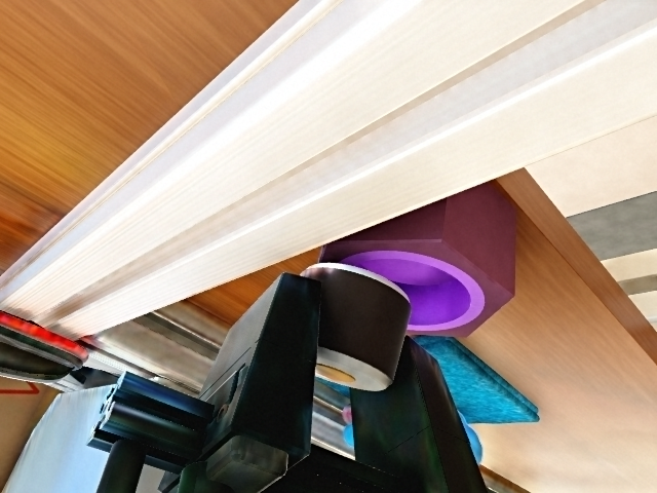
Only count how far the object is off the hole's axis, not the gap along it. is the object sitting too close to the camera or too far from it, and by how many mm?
too close to the camera, 7 mm
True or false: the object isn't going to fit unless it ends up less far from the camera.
False
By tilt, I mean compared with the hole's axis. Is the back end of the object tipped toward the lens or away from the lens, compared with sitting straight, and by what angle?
Away from the lens, 8°
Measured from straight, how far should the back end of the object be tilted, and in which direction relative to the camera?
8°, toward the camera
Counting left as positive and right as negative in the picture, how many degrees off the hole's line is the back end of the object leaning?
5°
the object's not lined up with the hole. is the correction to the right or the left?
to the right
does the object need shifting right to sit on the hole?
yes
